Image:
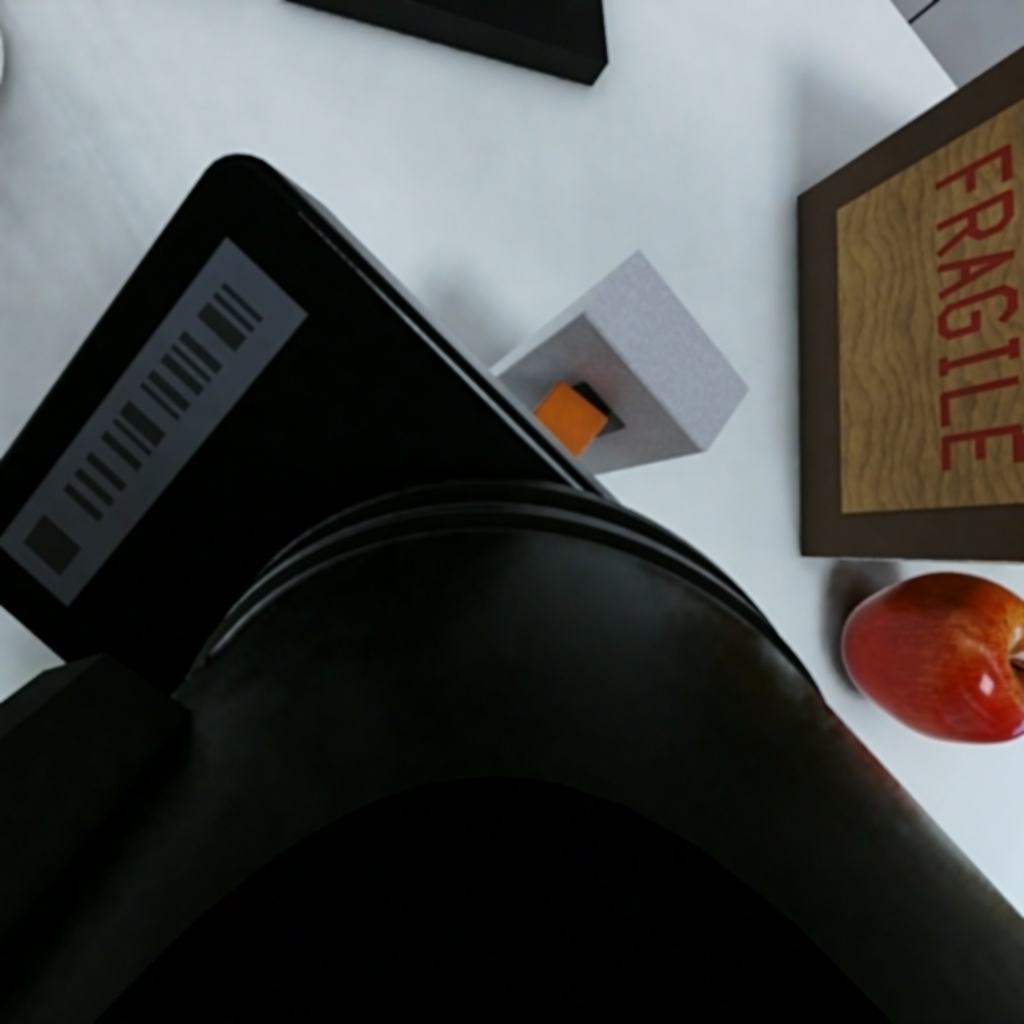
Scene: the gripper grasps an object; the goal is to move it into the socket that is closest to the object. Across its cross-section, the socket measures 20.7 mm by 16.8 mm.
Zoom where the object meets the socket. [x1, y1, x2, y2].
[540, 320, 700, 480]
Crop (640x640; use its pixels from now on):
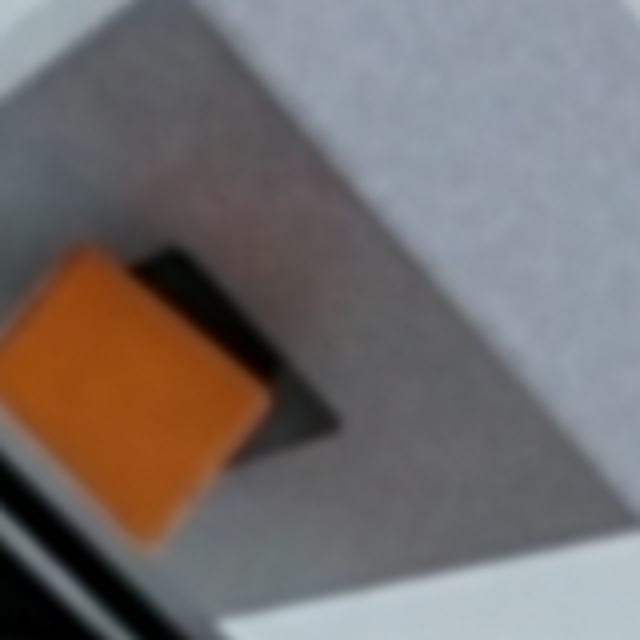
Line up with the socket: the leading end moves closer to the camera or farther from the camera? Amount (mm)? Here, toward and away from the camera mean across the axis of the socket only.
Farther, 0.5 mm
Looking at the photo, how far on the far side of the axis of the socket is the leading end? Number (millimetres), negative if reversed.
-0.5
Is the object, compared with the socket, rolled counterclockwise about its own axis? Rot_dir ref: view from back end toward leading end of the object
Yes
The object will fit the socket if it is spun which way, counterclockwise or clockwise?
clockwise
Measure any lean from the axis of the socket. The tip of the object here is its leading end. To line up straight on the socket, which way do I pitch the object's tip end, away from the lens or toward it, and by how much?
Away from the lens, 2°
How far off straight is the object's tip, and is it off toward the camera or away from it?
2°, toward the camera
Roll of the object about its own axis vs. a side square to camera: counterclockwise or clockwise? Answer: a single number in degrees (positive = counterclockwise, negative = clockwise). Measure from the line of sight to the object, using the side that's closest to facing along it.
1
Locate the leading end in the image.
[137, 369]
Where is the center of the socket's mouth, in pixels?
[181, 371]
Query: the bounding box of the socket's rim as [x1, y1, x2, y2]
[28, 240, 349, 484]
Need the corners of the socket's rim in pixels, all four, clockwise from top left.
[28, 319], [180, 240], [349, 428], [182, 484]
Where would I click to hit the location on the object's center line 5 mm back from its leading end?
[95, 421]
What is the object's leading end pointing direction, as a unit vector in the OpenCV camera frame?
[0.60, -0.75, 0.28]
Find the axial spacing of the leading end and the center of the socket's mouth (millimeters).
2.3 mm
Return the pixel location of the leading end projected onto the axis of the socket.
[162, 394]
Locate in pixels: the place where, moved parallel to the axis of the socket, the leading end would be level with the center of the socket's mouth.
[156, 346]
